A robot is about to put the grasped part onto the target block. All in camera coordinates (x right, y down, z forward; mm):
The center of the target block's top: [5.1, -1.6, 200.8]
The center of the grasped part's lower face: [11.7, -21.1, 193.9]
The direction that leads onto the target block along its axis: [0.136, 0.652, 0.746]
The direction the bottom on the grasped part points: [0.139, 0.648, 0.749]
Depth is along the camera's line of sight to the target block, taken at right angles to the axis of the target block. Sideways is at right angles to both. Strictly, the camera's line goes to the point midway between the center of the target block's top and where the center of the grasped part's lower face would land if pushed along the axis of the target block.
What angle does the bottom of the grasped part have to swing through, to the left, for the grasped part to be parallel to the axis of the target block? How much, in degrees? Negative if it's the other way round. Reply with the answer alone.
0.2
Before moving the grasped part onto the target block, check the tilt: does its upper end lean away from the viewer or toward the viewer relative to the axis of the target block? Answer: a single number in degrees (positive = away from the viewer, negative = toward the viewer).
-0.3
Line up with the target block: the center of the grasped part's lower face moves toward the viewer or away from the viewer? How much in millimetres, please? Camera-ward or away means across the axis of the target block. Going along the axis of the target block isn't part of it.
toward, 9 mm
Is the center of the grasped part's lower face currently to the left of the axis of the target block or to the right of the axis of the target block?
right
